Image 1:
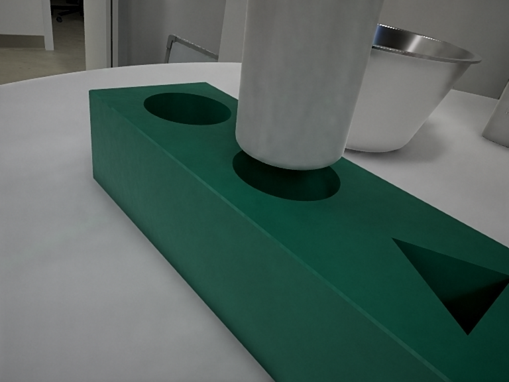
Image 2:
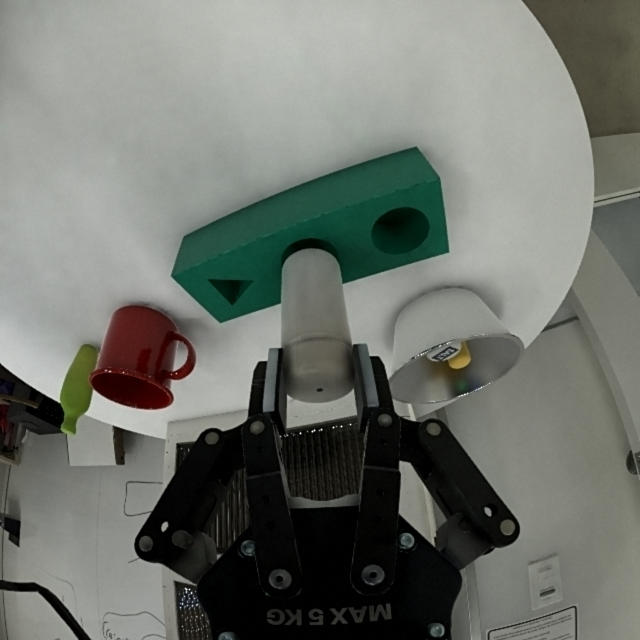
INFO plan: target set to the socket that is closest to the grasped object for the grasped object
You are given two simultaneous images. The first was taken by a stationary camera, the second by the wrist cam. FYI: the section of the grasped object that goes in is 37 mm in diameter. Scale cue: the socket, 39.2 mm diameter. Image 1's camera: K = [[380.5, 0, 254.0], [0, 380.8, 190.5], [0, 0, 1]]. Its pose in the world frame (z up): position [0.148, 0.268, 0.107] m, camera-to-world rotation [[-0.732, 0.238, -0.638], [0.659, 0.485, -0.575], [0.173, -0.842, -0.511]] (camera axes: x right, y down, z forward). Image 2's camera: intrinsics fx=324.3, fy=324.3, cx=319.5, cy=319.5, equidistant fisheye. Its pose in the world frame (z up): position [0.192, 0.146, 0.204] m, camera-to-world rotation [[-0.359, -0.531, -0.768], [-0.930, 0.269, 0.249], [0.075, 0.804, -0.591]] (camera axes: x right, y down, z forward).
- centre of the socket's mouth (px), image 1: (286, 170)
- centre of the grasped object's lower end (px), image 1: (288, 145)
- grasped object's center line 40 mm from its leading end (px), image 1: (311, 20)
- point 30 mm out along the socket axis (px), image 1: (307, 88)
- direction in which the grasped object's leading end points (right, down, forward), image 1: [-0.11, 0.83, 0.54]
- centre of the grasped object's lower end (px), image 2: (310, 269)
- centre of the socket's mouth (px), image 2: (310, 260)
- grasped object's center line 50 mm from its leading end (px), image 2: (315, 330)
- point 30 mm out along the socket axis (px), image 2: (312, 294)
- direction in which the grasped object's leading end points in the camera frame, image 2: [-0.06, -0.76, 0.65]
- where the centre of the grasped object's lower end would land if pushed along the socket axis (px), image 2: (309, 259)
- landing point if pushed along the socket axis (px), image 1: (282, 170)

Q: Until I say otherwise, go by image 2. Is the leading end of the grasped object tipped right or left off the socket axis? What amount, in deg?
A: 0°

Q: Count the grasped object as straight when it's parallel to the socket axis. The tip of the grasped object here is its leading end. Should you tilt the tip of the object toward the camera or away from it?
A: toward

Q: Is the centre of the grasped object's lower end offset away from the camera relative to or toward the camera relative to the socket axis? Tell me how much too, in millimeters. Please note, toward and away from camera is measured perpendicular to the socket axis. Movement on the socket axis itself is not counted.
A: toward, 1.7 mm

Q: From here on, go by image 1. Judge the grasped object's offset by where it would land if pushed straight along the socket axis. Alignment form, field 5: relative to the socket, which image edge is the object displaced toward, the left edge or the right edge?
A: Left edge

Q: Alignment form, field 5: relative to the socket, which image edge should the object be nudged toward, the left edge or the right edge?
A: Right edge
